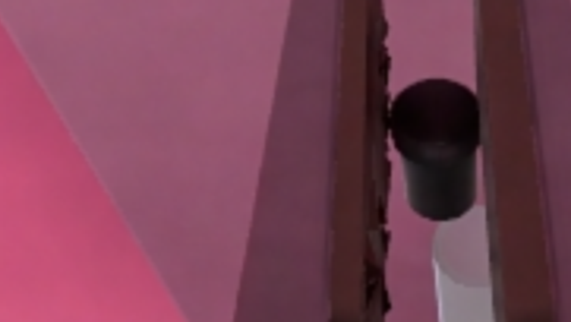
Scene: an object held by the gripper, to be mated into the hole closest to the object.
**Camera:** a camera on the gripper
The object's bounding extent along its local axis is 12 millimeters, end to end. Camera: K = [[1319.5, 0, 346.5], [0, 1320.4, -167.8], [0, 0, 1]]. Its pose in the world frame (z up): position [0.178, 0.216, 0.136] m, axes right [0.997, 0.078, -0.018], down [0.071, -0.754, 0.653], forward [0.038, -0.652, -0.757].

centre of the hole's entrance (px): (479, 246)
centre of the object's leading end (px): (441, 191)
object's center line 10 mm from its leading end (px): (436, 120)
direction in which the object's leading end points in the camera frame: [0.09, 0.81, 0.57]
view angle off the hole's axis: 34°

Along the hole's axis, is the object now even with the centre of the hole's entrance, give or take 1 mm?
no
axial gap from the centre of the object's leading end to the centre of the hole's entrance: 9 mm
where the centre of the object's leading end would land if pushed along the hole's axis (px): (446, 246)

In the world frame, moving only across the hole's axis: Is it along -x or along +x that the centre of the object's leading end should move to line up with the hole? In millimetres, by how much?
3 mm +x

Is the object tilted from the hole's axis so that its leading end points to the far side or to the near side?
near side

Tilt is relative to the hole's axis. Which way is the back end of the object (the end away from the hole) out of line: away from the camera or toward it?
Away from the camera

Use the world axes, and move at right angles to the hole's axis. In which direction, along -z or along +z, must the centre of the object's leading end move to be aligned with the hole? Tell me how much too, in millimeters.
0 mm

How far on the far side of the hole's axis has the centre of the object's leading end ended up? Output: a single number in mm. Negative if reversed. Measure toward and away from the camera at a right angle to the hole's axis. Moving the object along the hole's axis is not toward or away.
0

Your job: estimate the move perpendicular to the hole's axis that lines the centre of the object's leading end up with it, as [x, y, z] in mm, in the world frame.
[3.2, 0.6, 0.1]

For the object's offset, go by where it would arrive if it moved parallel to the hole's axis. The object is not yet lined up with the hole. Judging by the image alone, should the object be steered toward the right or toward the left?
Toward the right

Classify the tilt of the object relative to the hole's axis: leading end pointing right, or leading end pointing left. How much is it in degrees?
1° left
